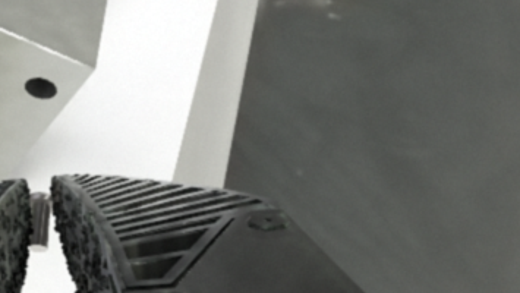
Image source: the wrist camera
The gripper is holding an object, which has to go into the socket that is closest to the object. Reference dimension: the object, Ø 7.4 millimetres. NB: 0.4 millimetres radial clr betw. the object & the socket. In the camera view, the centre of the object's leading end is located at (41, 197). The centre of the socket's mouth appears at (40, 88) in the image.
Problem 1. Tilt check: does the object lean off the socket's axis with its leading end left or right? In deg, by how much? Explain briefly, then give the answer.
Leading end at (41, 197)
10 mm back along its center line: (38, 243)
If it were straight, that would be at (32, 241)
The difference has a component of 6.3 px right
At about 5.11 px/mm, that's 6.3 / 5.11 = 1.2 mm
Its rear end leans asin(1.2 / 10) = 7° that way, so its leading end points left
=> 7 deg left
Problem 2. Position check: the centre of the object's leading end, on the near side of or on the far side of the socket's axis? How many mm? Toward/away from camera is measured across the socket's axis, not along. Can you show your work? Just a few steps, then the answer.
Leading end at (41, 197), socket at (40, 88)
Gap along the axis ≈ 35.1 mm
Pushed straight in, it lands at (67, 71)
Its miss has a component of 23.0 px to the near side
Scale that way ≈ 2.61 px/mm
Offset = 23.0 / 2.61 = 8.8 mm
=> 8.8 mm to the near side
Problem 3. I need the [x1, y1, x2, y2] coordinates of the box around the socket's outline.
[24, 77, 57, 99]
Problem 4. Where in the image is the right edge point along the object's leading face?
(59, 199)
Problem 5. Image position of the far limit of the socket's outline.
(38, 98)
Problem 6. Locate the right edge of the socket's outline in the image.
(57, 92)
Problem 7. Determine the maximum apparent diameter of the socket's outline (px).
33
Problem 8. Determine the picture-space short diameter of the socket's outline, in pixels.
20
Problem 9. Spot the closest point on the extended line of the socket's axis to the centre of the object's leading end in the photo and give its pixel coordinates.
(11, 211)
